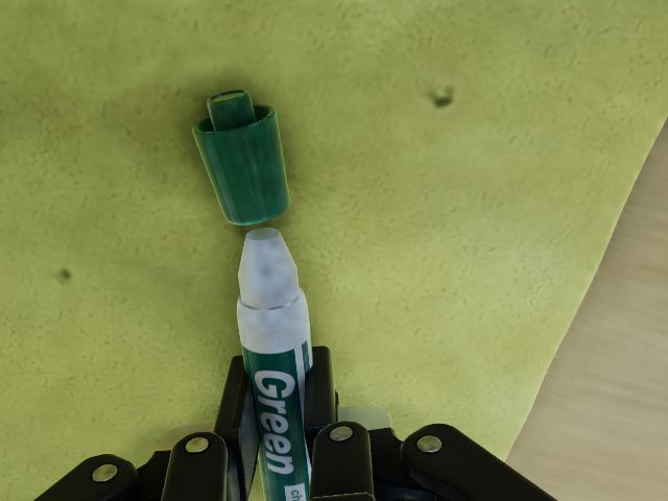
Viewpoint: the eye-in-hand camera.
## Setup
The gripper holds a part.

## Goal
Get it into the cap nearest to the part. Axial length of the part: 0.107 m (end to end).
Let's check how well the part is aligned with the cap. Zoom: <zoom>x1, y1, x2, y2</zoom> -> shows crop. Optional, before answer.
<zoom>150, 110, 410, 370</zoom>
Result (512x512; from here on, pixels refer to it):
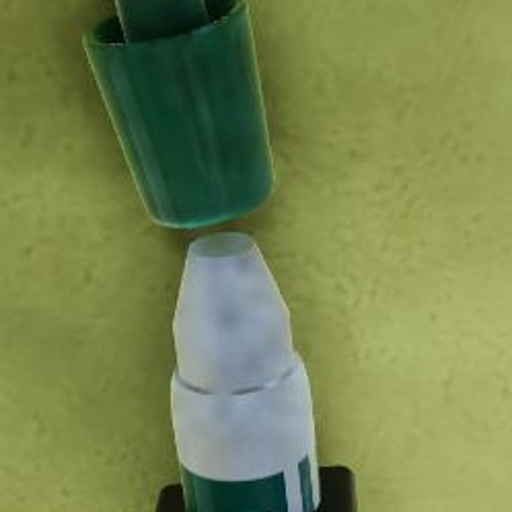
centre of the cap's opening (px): x=211, y=198
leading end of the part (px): x=221, y=244
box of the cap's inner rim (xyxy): [153, 172, 270, 226]
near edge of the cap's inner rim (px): x=218, y=221
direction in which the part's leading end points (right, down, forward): [-0.07, -0.91, -0.40]
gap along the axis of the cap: 5 mm
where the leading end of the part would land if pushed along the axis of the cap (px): x=212, y=209
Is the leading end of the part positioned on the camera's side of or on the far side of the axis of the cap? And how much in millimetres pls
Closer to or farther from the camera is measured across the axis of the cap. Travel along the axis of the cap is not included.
3 mm to the camera's side
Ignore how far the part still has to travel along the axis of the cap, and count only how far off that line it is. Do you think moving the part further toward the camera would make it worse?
Yes
